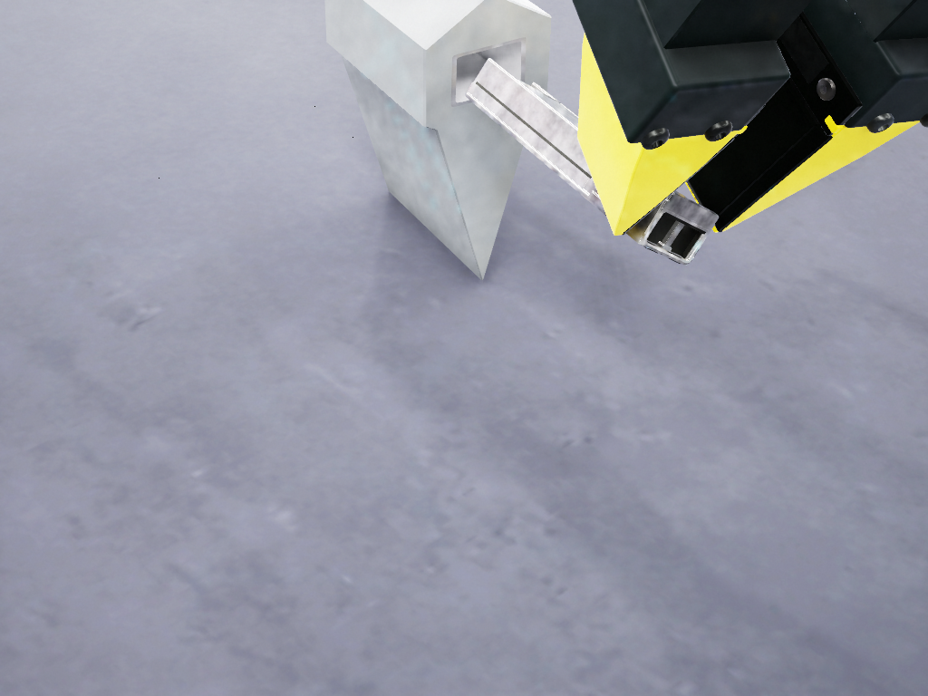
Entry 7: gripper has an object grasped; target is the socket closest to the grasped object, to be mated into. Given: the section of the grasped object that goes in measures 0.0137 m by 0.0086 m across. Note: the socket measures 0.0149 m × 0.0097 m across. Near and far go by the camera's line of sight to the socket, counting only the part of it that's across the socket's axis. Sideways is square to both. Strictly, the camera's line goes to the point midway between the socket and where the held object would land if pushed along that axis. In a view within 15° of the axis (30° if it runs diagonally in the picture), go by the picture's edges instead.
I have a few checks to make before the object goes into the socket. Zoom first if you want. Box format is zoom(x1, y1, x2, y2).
zoom(420, 0, 660, 240)
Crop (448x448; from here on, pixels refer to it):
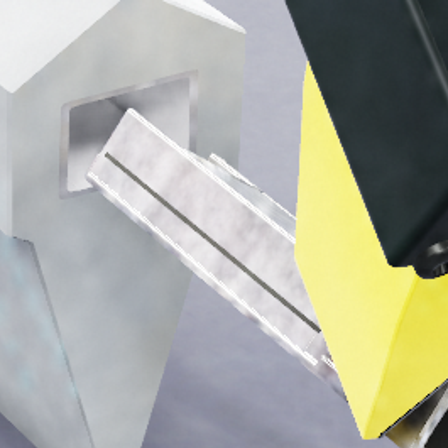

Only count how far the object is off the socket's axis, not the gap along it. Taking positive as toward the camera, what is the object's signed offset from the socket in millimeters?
+2.9 mm

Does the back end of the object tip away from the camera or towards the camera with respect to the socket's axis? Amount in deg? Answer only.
towards, 0.5°

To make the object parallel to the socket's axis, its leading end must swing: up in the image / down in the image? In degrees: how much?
down, 0.8°

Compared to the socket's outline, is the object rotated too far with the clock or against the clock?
with

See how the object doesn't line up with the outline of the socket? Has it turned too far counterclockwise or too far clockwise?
clockwise

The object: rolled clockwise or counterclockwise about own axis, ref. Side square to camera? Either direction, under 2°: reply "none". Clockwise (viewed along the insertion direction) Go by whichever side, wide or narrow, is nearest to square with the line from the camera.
counterclockwise

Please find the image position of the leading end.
(147, 163)

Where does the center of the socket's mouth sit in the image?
(129, 134)

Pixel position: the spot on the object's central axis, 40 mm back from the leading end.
(373, 348)

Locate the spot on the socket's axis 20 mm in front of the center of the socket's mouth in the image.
(235, 217)

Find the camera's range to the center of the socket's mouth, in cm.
29.4 cm

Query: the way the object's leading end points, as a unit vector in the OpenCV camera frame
[-0.50, -0.54, 0.68]

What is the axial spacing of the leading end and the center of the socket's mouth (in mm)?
8.1 mm
